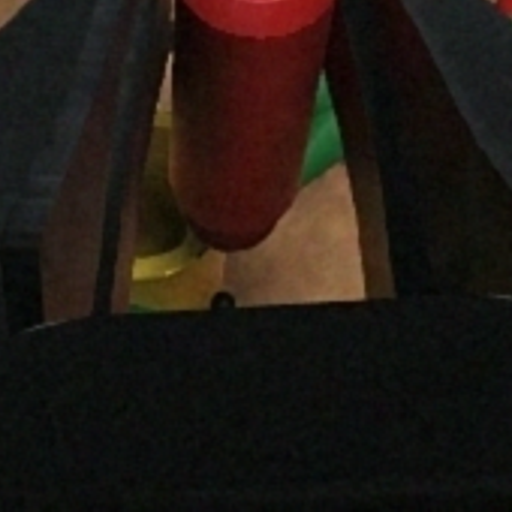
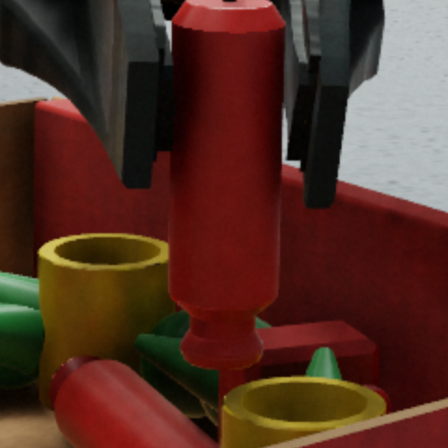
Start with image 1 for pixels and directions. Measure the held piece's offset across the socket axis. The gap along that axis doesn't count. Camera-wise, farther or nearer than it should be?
Nearer
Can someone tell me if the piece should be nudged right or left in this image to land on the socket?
It should be nudged left.
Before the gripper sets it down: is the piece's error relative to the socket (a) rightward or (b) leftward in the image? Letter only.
a
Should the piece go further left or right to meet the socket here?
left
